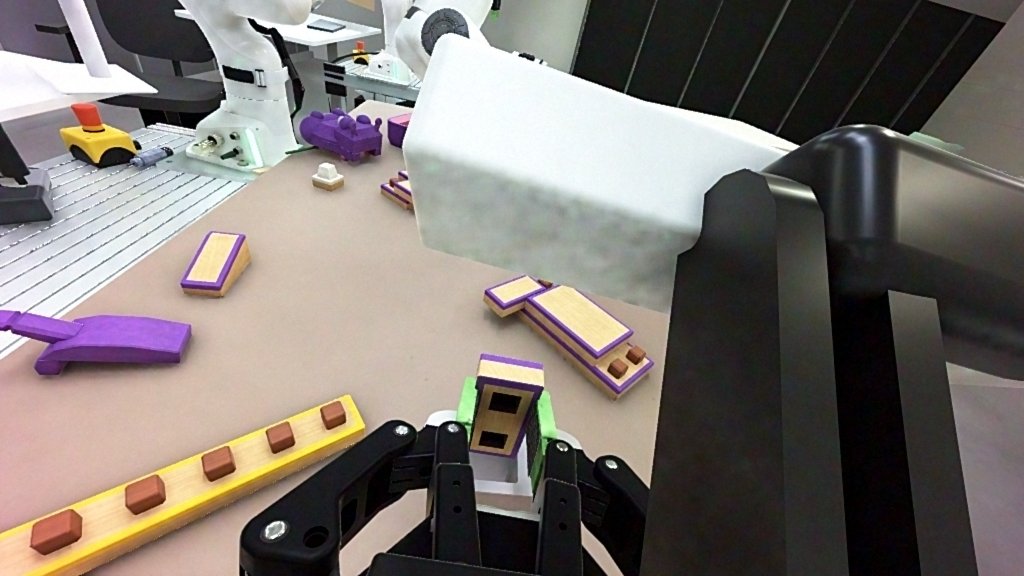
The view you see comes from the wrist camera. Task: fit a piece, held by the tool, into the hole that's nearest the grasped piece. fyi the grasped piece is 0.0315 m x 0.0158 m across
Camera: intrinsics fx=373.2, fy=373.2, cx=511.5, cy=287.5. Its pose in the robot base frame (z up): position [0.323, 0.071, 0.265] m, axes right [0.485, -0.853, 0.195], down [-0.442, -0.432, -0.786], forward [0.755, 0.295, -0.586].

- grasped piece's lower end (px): (489, 442)
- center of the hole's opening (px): (488, 464)
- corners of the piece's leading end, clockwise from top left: (464, 426), (516, 434), (515, 460), (460, 451)
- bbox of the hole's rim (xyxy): [457, 446, 517, 483]
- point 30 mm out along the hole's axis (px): (497, 435)
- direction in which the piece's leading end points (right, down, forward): [-0.21, 0.79, 0.58]
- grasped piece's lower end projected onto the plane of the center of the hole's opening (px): (486, 454)
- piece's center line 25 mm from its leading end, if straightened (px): (496, 417)
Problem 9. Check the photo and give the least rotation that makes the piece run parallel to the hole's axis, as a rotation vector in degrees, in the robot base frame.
[0, -1, 0]
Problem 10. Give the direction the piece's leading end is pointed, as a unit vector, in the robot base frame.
[-0.01, 0.00, -1.00]
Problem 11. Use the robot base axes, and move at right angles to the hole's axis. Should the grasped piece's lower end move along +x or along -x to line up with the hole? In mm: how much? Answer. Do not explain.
4 mm -x
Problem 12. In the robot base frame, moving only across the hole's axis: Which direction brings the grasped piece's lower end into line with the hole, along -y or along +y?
-y
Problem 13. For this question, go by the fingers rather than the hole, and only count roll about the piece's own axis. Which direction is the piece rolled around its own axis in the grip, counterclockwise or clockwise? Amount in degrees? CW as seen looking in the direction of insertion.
1° counterclockwise
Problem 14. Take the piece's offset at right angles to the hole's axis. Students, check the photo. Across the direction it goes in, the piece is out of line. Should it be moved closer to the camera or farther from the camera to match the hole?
Closer
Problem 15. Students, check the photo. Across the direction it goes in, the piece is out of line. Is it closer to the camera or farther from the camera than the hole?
Farther
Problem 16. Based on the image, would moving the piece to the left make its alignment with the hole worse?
Yes
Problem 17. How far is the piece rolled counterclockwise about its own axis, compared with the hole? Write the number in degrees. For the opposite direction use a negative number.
-3
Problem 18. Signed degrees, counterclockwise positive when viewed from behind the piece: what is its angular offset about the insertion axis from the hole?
-3
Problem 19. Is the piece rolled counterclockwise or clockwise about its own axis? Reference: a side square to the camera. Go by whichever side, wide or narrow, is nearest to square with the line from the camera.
counterclockwise
